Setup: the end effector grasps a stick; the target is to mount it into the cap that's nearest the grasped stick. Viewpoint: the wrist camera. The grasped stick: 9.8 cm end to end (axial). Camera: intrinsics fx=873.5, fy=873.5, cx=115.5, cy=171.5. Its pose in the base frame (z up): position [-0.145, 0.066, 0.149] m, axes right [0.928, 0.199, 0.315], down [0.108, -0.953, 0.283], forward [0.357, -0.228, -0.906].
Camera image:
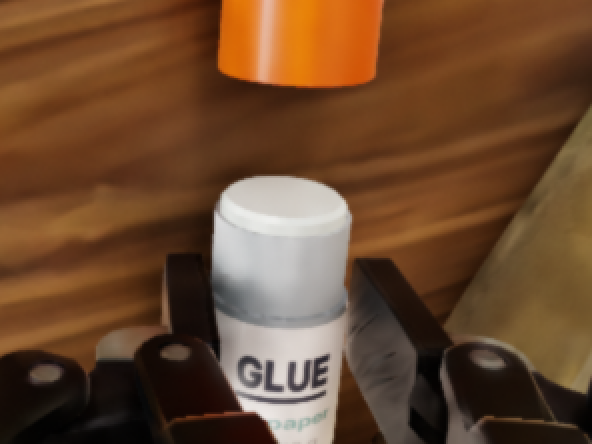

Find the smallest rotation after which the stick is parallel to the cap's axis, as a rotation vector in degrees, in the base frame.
[-3, -1, -2]
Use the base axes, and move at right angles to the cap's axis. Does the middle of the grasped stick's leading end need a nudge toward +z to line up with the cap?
no
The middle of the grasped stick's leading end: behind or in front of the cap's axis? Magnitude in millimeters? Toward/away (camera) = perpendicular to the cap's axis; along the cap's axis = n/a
in front, 3 mm
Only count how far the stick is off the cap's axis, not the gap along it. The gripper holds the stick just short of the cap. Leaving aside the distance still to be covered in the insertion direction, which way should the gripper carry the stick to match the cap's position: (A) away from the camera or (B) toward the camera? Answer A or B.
A
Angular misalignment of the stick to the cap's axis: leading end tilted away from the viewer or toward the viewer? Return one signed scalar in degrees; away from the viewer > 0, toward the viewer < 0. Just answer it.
-3
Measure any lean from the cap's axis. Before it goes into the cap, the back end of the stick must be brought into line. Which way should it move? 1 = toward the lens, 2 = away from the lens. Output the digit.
1
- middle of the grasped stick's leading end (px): (283, 194)
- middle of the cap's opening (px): (295, 71)
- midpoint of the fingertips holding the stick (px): (269, 300)
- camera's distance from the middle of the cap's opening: 15.9 cm
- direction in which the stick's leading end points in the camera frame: [0.01, -0.94, -0.34]
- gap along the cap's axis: 22 mm
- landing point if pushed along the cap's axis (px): (293, 75)
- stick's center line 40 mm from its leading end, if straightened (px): (267, 390)
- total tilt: 3°
